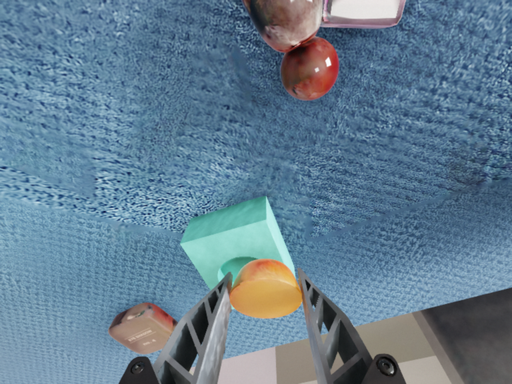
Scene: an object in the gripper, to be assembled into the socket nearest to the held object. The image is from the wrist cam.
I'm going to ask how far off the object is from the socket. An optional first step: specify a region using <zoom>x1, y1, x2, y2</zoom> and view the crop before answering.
<zoom>160, 160, 360, 360</zoom>
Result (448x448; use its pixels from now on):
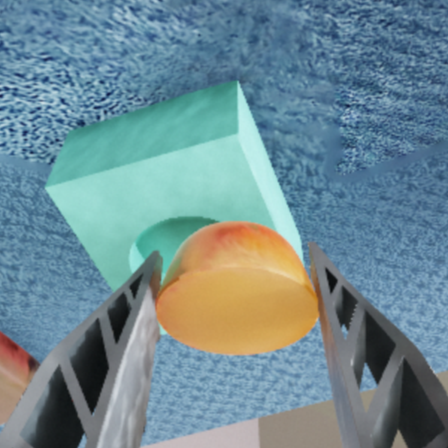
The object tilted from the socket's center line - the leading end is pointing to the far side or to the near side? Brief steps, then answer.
If it were straight, the object would be seen about 48° from end-on
It's seen about 55° from end-on
Its back end leans 55 - 48 = 7° to the far side, so its leading end points to the near side
Answer: Near side
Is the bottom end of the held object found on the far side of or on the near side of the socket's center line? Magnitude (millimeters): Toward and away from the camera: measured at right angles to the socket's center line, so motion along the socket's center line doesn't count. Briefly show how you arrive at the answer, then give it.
Leading end at x=236, y=255, socket at x=192, y=263
Gap along the axis ≈ 13.5 mm
Pushed straight in, it lands at x=235, y=219
Its miss has a component of 45.8 px to the near side
Scale that way ≈ 2.45 px/mm
Offset = 45.8 / 2.45 = 18.7 mm
Answer: Near side, 18.7 mm
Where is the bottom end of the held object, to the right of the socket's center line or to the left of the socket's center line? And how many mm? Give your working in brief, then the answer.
Leading end at x=236, y=255, socket at x=192, y=263
Gap along the axis ≈ 13.5 mm
Pushed straight in, it lands at x=235, y=219
Its miss has a component of 41.6 px right
Scale that way ≈ 3.39 px/mm
Offset = 41.6 / 3.39 = 12.3 mm
Answer: Right, 12.3 mm
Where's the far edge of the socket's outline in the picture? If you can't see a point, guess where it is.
x=191, y=305
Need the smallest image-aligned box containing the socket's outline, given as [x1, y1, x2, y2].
[129, 216, 255, 305]
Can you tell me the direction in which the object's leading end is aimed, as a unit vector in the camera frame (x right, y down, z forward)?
[0.02, -0.60, 0.80]
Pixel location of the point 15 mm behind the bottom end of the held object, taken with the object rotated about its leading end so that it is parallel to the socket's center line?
x=236, y=304
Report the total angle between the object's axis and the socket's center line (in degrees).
7°
